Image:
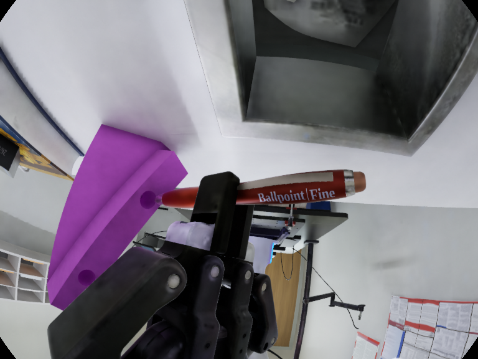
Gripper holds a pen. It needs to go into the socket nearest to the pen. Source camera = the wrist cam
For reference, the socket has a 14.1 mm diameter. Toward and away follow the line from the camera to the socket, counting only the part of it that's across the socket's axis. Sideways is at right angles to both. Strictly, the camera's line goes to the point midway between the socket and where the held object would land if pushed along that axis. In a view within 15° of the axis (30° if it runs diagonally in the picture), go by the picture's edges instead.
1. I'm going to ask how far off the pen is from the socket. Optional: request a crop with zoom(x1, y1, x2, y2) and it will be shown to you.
zoom(110, 150, 210, 250)
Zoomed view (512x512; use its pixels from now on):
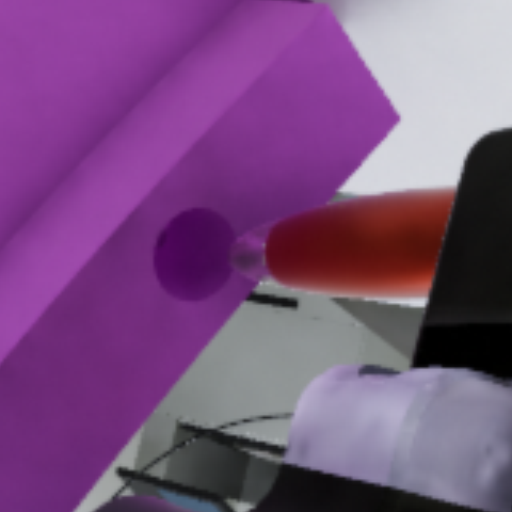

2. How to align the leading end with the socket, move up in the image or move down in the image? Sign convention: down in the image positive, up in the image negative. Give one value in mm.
2.6

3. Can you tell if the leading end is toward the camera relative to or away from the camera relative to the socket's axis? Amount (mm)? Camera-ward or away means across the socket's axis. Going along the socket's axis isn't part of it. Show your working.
Leading end at (237, 256), socket at (196, 255)
Gap along the axis ≈ 1.7 mm
Pushed straight in, it lands at (231, 253)
Its miss has a component of 31.7 px away from the camera
Scale that way ≈ 5.68 px/mm
Offset = 31.7 / 5.68 = 5.6 mm
Final answer: Away, 5.6 mm

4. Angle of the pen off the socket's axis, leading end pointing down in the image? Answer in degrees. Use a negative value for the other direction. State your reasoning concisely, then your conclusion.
Leading end at (237, 256)
30 mm back along its center line: (360, 249)
If it were straight, that would be at (353, 310)
The difference has a component of 58.5 px up in the image
At about 7.88 px/mm, that's 58.5 / 7.88 = 7.4 mm
Its back end leans asin(7.4 / 30) = 14° that way, so its leading end points down in the image
Final answer: 14

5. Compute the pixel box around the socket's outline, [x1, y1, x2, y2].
[153, 207, 236, 301]
